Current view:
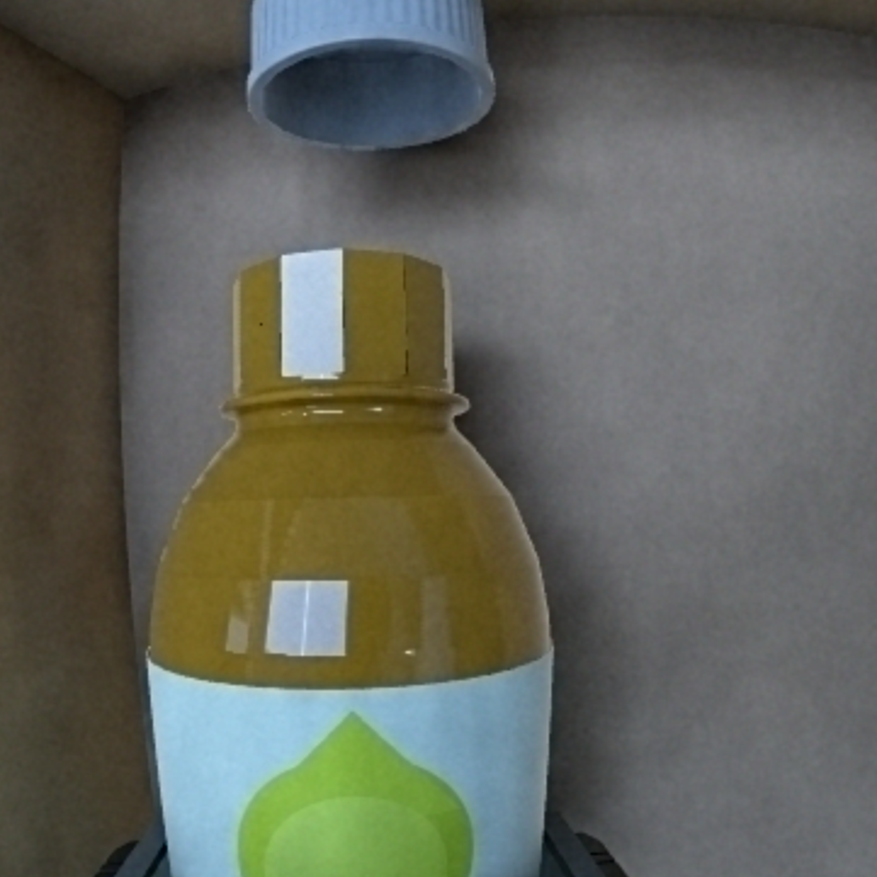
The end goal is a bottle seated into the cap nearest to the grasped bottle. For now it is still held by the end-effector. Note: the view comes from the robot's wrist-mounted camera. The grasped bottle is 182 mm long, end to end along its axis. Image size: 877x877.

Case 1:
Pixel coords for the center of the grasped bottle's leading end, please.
(341, 281)

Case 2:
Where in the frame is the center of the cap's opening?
(371, 101)

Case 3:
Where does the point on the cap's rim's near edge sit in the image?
(371, 45)

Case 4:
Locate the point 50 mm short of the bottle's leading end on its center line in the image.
(348, 580)

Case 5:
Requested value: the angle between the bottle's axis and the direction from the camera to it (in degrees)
74°

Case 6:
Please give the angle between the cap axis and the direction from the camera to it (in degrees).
61°

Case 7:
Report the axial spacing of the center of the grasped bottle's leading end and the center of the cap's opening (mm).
33.1 mm

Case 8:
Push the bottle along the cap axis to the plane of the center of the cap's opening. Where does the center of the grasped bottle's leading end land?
(336, 110)

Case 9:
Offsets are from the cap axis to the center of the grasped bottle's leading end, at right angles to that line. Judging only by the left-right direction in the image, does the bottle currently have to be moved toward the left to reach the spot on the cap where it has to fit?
No

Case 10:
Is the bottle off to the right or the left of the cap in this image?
The left

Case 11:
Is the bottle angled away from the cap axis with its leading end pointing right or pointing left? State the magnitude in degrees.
right, 1°

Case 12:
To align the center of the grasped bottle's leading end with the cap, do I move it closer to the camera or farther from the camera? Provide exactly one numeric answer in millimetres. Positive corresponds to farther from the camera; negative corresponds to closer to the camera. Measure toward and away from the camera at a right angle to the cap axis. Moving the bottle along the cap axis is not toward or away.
-3.0

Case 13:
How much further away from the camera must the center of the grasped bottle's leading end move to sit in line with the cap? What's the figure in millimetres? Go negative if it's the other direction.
-3.0

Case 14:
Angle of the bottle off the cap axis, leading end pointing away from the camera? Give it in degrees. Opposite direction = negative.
1
